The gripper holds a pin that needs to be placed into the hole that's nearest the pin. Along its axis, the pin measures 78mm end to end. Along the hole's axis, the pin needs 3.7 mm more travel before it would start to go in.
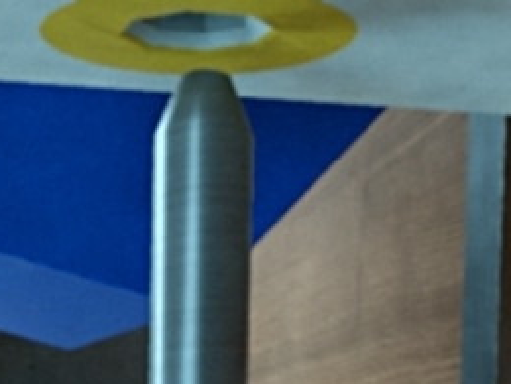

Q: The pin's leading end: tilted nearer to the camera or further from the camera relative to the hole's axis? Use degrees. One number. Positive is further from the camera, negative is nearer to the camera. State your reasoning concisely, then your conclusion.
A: If it were straight, the pin would be seen about 76° from end-on
It's seen about 74° from end-on
Its rear end leans 76 - 74 = 2° nearer to the camera, so its leading end points further from the camera
=> +2
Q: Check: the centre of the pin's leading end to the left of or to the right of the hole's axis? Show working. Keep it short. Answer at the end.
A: Leading end at (205, 74), hole at (197, 34)
Gap along the axis ≈ 3.7 mm
Pushed straight in, it lands at (206, 27)
Its miss has a component of 8.8 px to the right
Scale that way ≈ 12.32 px/mm
Offset = 8.8 / 12.32 = 0.7 mm
=> right
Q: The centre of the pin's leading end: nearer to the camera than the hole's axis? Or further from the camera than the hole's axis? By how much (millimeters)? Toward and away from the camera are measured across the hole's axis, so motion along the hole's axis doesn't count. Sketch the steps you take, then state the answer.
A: Leading end at (205, 74), hole at (197, 34)
Gap along the axis ≈ 3.7 mm
Pushed straight in, it lands at (206, 27)
Its miss has a component of 7.1 px nearer to the camera
Scale that way ≈ 3.58 px/mm
Offset = 7.1 / 3.58 = 2.0 mm
=> nearer, 2.0 mm
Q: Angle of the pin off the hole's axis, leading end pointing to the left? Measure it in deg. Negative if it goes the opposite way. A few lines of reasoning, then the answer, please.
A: Leading end at (205, 74)
20 mm back along its center line: (200, 324)
If it were straight, that would be at (201, 325)
The difference has a component of 1.4 px to the left
At about 12.24 px/mm, that's 1.4 / 12.24 = 0.1 mm
Its rear end leans asin(0.1 / 20) = 0° that way
=> 0
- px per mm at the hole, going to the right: 12.2
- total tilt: 2 degrees
